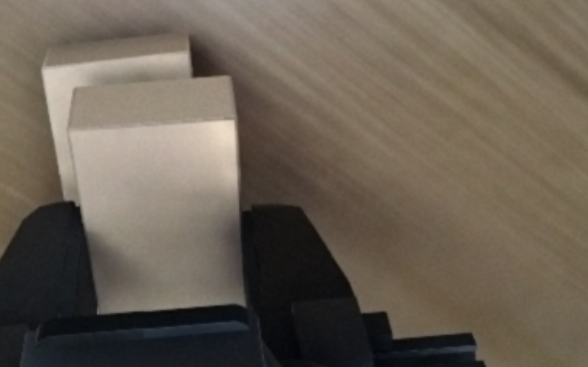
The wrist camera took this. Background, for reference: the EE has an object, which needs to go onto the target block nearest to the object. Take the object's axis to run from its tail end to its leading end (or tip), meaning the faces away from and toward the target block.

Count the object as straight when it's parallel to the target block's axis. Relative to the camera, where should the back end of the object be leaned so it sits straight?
Toward the camera
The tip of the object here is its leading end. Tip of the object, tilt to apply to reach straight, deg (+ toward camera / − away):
-10°
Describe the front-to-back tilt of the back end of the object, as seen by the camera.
Leaning away from the camera
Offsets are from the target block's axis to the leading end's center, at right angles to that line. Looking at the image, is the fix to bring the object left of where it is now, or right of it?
The fix is to bring it left.
